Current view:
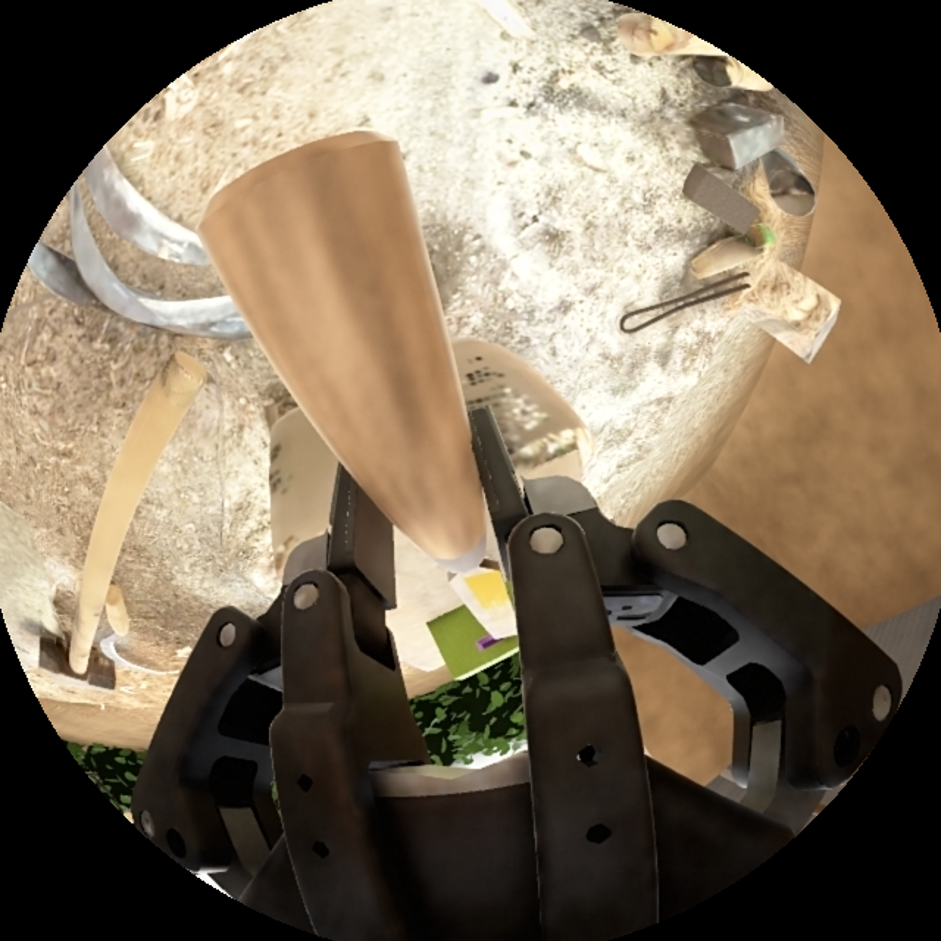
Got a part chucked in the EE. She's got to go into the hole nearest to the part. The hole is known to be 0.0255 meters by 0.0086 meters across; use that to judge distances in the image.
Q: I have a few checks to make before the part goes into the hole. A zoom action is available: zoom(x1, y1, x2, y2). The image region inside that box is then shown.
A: zoom(430, 570, 580, 720)
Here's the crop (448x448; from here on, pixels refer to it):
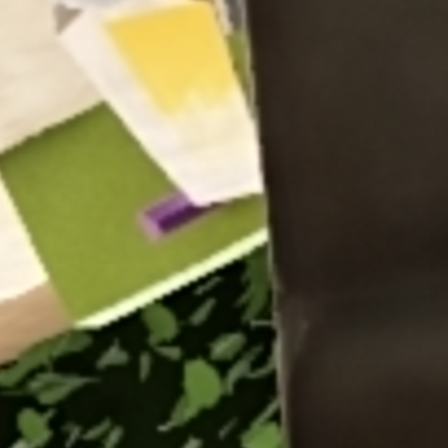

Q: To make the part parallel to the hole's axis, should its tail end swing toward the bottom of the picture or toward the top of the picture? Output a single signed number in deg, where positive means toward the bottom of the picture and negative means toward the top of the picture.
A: 1

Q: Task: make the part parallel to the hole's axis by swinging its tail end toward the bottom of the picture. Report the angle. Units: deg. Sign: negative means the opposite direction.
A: 1

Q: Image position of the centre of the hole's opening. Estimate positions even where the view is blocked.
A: (188, 205)

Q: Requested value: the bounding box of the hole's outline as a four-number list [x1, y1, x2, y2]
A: [143, 172, 234, 237]

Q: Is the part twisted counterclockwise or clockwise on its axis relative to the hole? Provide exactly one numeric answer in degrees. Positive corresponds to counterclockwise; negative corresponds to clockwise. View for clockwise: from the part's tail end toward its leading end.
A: -16

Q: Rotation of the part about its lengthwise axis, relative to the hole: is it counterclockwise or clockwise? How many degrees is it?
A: Clockwise, 16°

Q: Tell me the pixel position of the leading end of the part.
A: (231, 190)

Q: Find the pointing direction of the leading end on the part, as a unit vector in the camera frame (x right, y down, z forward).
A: [0.18, 0.59, 0.79]

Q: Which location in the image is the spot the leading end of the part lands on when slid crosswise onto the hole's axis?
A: (188, 204)

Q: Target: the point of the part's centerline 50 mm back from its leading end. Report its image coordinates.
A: (214, 160)

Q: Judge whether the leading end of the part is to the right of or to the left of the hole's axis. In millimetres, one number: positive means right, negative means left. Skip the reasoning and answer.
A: 12.5

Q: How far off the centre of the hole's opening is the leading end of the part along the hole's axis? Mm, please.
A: Hard to tell when looking along the axis: probably 0 to 17 mm. A look from the side would settle it.

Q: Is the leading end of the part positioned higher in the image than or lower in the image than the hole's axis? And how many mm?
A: Higher, 3.7 mm

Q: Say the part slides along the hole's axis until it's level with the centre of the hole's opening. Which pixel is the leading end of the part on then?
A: (231, 190)

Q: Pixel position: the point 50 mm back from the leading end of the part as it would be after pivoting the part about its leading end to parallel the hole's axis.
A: (219, 164)
